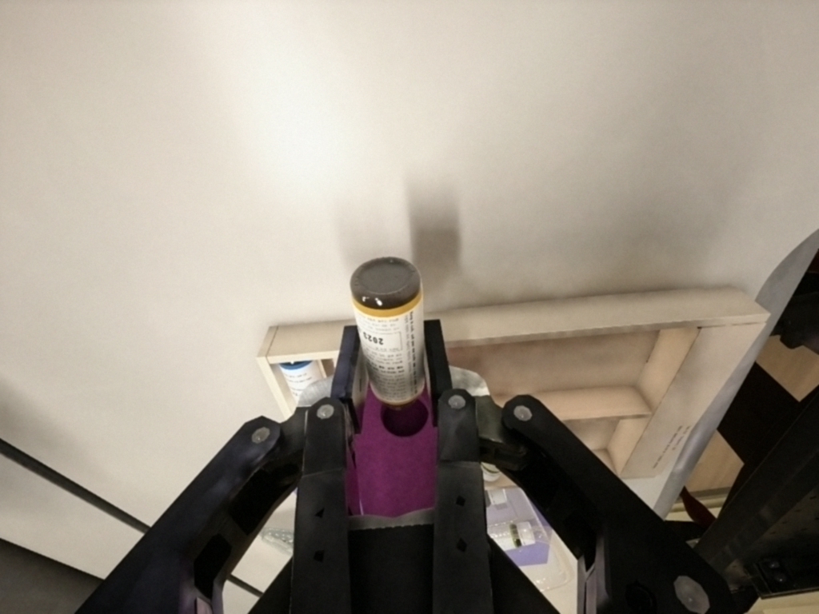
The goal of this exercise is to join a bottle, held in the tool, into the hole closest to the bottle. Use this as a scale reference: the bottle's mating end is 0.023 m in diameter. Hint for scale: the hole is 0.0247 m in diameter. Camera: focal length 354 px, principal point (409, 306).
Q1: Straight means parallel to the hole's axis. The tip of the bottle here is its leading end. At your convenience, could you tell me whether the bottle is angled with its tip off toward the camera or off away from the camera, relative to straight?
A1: Toward

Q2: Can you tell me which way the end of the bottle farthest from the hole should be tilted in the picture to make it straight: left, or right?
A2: Left

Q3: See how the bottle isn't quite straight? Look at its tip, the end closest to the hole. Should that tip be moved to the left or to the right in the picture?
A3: Right
